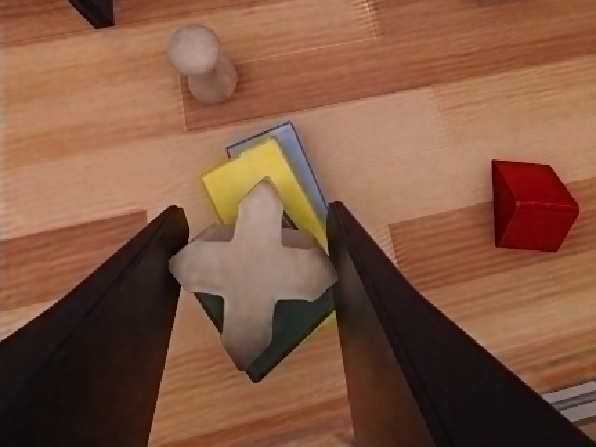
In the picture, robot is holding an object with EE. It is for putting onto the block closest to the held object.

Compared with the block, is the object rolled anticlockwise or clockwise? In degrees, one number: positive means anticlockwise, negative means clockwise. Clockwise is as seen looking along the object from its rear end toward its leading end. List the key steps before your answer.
Across its leading end, its midline runs from (229, 206) to (289, 285)
Matched to the block, that would run from (230, 205) to (288, 286)
So it's rolled about 2° anticlockwise
Final answer: 2

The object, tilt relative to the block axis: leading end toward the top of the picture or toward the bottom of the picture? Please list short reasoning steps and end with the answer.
Leading end at (258, 245)
20 mm back along its center line: (254, 263)
If it were straight, that would be at (255, 260)
The difference has a component of 2.9 px toward the bottom of the picture
At about 5.42 px/mm, that's 2.9 / 5.42 = 0.5 mm
Its rear end leans asin(0.5 / 20) = 1° that way, so its leading end points toward the top of the picture
Final answer: Up

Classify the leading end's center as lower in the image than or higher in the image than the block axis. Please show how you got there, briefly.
Leading end at (258, 245), block at (267, 289)
Gap along the axis ≈ 0.9 mm
Pushed straight on, it lands at (258, 244)
Its miss has a component of 45.2 px toward the top of the picture
Scale that way ≈ 4.44 px/mm
Offset = 45.2 / 4.44 = 10.2 mm
Final answer: Higher
